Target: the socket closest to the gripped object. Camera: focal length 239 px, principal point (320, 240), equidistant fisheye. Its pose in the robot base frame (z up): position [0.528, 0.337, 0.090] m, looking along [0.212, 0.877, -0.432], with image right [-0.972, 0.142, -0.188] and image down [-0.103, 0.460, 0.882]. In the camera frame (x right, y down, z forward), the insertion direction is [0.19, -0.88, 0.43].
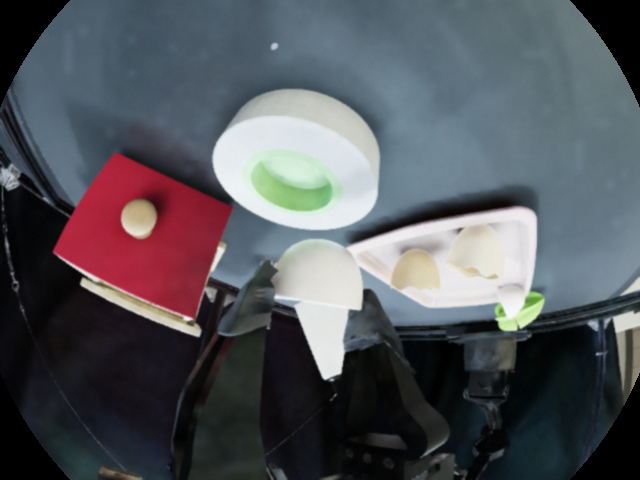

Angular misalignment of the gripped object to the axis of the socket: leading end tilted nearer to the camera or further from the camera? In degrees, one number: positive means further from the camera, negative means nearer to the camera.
-10
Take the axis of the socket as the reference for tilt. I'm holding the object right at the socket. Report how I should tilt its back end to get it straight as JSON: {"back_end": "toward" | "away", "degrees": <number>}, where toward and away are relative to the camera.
{"back_end": "toward", "degrees": 10}
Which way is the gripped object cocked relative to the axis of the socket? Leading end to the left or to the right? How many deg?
Left, 3°
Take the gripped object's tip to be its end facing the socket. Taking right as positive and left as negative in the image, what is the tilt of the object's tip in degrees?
-3°
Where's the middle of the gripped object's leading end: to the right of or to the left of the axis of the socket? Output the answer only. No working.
Right
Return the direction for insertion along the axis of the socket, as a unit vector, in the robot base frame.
[0.00, 0.00, -1.00]
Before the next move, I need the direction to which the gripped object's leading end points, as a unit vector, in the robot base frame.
[-0.01, -0.18, -0.98]
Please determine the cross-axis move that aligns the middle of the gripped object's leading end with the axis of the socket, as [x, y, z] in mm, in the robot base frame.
[20.0, -6.7, 0.0]
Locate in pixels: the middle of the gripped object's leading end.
(324, 242)
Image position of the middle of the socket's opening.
(290, 187)
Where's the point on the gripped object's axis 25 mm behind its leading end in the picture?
(314, 299)
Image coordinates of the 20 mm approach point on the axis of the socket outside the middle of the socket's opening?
(279, 222)
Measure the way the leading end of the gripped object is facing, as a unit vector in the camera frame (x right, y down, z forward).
[0.17, -0.95, 0.27]
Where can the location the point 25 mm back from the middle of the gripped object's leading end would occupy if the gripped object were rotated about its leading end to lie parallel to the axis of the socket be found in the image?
(312, 297)
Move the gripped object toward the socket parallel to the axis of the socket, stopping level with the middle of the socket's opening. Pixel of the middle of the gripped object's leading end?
(333, 198)
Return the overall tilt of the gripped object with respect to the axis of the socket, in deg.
10°
